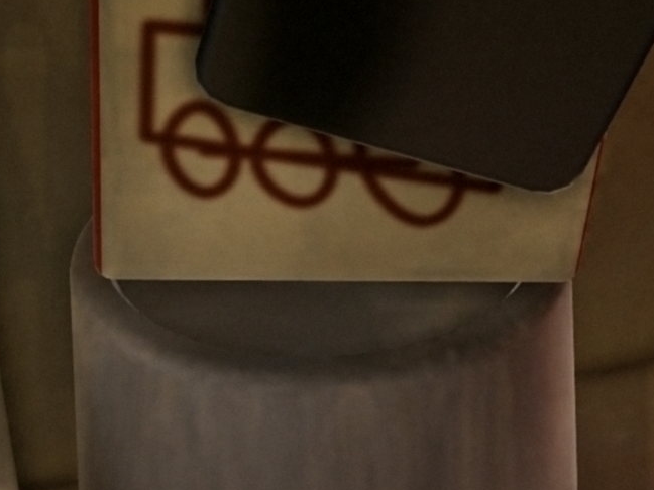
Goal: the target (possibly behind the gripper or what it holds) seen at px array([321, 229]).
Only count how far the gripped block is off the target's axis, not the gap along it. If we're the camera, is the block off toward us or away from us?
toward us
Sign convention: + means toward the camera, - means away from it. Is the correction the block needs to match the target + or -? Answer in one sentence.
The correction is -.
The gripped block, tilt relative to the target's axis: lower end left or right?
Left
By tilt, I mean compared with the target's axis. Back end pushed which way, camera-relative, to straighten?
Away from the camera.
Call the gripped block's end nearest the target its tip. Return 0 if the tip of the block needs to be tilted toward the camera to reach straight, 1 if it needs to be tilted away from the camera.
0
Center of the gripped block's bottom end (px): [323, 170]
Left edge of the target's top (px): [71, 236]
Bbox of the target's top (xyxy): [69, 126, 571, 378]
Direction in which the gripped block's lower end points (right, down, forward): [-0.09, 0.90, 0.44]
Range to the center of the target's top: 9.0 cm
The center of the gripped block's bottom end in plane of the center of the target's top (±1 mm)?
No
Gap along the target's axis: 6 mm
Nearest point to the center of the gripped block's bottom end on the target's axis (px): [319, 161]
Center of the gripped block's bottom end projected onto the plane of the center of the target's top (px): [325, 239]
